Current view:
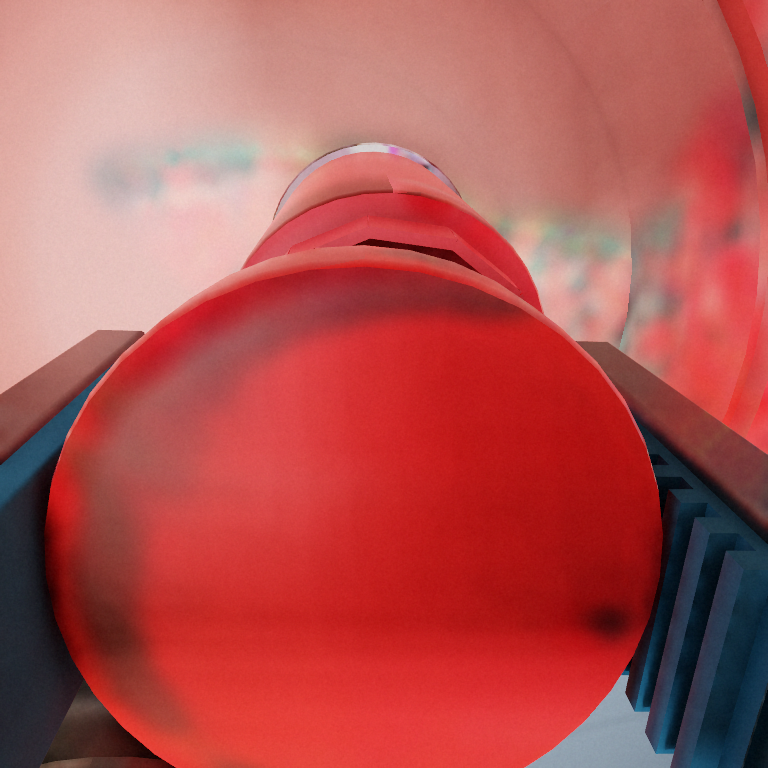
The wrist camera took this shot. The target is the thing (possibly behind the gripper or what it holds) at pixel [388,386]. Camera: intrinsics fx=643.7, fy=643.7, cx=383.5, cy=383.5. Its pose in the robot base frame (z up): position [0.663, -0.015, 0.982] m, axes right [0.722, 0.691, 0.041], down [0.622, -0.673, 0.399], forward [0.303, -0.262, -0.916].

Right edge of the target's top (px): (543, 376)
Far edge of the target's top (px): (395, 516)

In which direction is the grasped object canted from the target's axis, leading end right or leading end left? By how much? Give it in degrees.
0°

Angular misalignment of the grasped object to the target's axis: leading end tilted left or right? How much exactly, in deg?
0°
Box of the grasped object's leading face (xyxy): [97, 246, 613, 715]
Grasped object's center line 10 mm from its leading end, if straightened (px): (359, 579)

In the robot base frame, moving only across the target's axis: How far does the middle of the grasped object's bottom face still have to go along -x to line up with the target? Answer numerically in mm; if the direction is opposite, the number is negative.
-2.8
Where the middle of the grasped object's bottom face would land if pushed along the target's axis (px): (357, 388)

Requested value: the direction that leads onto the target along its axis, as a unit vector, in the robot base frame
[0.00, 0.00, -1.00]

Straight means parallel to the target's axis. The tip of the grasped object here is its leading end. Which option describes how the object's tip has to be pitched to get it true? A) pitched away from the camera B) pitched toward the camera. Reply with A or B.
B

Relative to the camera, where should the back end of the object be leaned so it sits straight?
Away from the camera

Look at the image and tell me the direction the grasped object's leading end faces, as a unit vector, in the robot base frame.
[0.09, -0.10, -0.99]
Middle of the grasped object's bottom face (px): (359, 506)
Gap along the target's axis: 27.0 mm
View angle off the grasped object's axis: 27°

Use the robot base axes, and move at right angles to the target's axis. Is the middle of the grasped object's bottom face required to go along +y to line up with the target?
Yes

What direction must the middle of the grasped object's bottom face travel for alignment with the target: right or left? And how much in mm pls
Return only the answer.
Right, 4.0 mm

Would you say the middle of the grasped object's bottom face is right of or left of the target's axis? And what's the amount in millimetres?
Left, 4.0 mm

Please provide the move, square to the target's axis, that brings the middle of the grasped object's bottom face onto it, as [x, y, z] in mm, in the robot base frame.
[2.8, 2.9, 0.0]
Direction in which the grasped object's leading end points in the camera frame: [-0.04, -0.27, 0.96]
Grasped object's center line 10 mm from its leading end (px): (359, 565)
